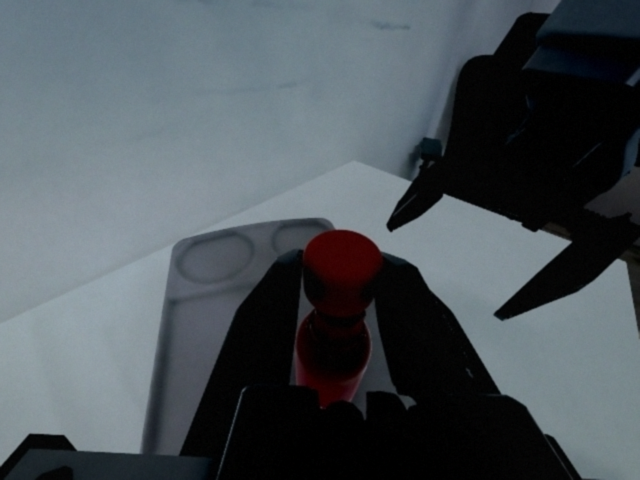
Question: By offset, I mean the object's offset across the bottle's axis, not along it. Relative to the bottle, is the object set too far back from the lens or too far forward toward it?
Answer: Too far forward toward the lens, 2.1 mm.
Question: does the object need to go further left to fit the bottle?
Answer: no
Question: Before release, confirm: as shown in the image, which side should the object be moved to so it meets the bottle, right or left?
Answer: Right
